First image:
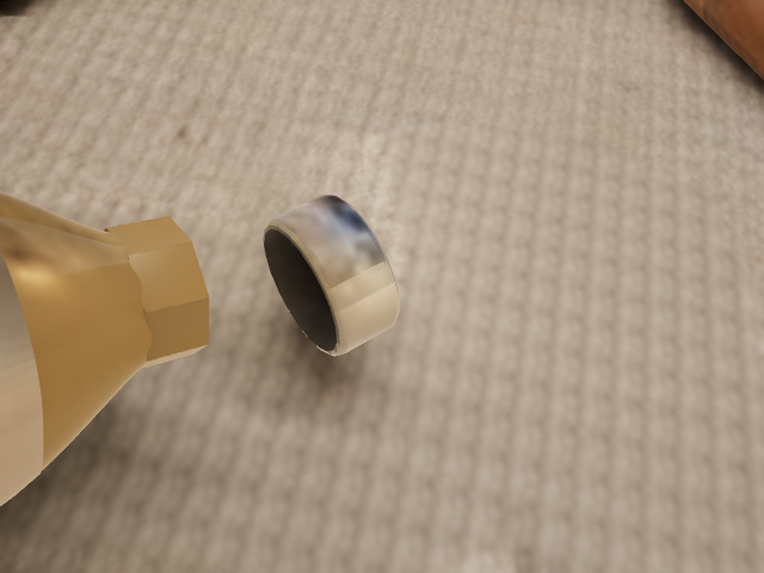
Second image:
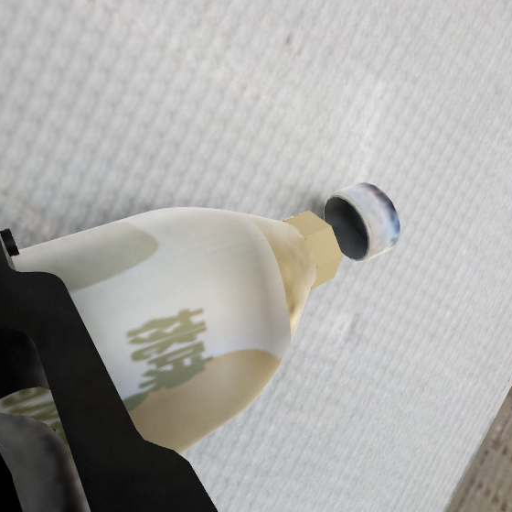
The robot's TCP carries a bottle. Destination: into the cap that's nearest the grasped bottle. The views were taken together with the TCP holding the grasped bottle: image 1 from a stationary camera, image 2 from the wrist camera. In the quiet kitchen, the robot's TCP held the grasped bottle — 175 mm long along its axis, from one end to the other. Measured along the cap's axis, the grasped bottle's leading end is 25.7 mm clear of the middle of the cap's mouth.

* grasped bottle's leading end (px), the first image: [181, 286]
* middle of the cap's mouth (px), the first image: [299, 290]
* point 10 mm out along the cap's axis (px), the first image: [262, 310]
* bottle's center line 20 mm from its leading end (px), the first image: [87, 308]
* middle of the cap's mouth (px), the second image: [344, 228]
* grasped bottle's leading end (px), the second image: [312, 245]
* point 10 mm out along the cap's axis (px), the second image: [326, 236]
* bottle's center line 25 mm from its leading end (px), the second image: [264, 267]
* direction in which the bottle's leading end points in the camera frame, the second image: [0.83, -0.31, 0.45]
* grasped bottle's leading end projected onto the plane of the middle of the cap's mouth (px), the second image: [363, 223]
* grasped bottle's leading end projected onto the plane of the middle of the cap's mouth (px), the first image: [285, 235]

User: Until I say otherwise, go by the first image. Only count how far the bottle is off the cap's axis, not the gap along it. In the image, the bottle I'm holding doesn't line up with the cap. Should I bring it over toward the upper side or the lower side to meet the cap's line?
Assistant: lower

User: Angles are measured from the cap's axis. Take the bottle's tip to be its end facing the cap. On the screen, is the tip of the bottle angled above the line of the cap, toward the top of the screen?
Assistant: No

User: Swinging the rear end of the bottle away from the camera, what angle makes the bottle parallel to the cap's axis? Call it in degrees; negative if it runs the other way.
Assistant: 9

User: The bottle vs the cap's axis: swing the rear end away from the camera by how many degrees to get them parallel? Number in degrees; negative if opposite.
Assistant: 9

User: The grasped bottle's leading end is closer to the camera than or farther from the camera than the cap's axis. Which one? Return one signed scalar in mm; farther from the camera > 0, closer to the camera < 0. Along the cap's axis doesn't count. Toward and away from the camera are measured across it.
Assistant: -9.6

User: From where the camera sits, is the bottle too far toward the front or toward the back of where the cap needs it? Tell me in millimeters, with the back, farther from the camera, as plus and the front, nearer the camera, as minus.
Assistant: -9.6 mm

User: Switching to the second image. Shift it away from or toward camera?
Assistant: Away
